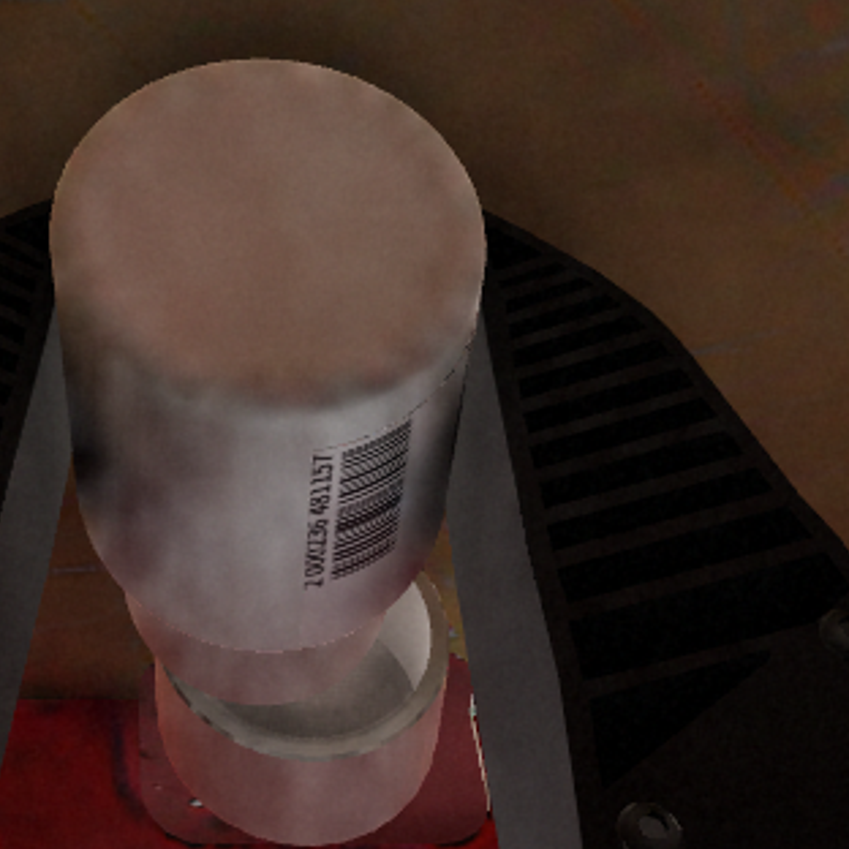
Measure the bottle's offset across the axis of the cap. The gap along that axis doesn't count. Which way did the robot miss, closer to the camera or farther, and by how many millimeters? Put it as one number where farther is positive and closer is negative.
-3 mm
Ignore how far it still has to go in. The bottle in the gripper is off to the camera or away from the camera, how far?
To the camera, 3 mm.
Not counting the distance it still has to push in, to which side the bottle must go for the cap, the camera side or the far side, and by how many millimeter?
To the far side, 3 mm.
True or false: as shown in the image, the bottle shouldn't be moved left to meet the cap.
True
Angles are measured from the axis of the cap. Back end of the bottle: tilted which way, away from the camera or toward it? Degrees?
Toward the camera, 12°
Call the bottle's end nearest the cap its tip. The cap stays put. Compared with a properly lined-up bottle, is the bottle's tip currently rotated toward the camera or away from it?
The tip is rotated 12° away from the camera.
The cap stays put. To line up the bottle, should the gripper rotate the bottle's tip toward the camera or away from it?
Rotate the tip 12° toward the camera.
